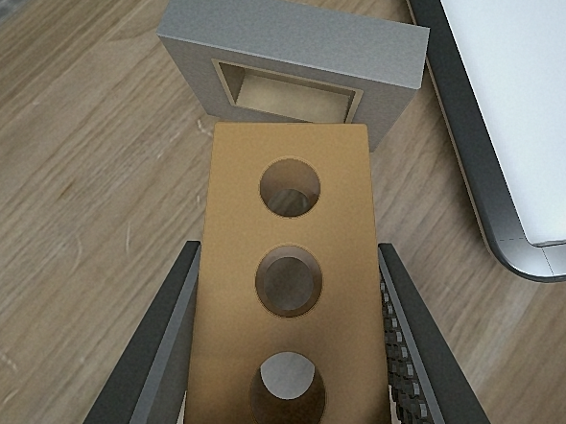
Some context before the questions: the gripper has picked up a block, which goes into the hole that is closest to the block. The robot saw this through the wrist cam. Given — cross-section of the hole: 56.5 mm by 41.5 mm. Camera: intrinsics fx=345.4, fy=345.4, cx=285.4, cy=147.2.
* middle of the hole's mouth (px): (287, 99)
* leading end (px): (290, 143)
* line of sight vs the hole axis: 66 degrees
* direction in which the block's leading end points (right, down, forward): [0.02, -0.92, 0.38]
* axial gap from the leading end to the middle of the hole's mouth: 24.7 mm
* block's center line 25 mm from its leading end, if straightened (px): (273, 205)
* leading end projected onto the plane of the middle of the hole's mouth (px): (304, 87)
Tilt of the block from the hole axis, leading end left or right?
left
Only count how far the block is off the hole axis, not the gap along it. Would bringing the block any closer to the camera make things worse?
Yes
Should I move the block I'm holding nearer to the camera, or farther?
I should move it farther.
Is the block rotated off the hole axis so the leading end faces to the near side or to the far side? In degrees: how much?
far side, 7 degrees
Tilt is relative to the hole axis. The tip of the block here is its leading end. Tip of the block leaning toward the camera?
No
